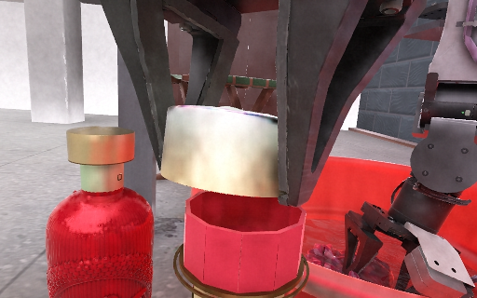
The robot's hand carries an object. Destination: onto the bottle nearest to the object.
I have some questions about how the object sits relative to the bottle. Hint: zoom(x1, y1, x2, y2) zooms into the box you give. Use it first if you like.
zoom(60, 28, 330, 298)
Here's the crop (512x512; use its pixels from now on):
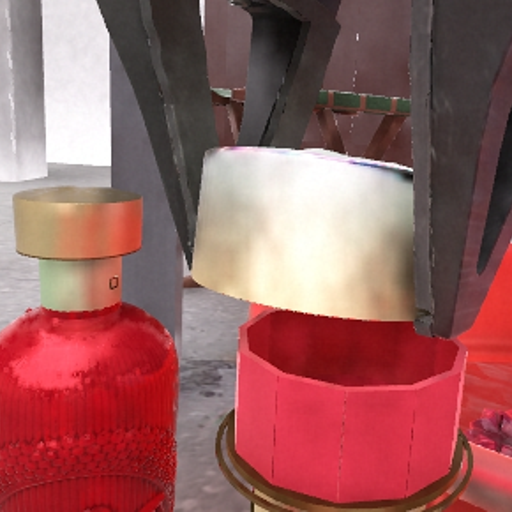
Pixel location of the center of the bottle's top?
(351, 336)
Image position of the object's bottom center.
(318, 292)
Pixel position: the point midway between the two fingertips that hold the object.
(317, 290)
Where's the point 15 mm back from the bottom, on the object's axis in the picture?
(331, 210)
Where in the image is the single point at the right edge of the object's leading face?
(442, 311)
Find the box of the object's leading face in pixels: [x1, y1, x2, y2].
[190, 268, 444, 325]
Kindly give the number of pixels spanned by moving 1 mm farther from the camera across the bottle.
2.1
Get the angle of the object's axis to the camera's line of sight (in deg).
81
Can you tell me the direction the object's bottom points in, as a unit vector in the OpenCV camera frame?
[-0.15, 0.99, 0.04]
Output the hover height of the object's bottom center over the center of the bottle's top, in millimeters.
6
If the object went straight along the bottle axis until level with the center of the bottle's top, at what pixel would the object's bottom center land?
(316, 325)
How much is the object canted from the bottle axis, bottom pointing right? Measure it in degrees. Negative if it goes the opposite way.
-5
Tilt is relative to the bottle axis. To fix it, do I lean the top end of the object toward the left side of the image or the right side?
Left side
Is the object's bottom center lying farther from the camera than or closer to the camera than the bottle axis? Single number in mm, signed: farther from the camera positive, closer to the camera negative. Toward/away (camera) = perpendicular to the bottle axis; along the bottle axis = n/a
+4
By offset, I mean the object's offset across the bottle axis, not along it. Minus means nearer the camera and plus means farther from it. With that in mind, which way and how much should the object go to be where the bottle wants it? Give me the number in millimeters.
-4 mm
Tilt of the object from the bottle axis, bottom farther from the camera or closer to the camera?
closer
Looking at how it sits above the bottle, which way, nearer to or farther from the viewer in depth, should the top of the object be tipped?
Toward the viewer
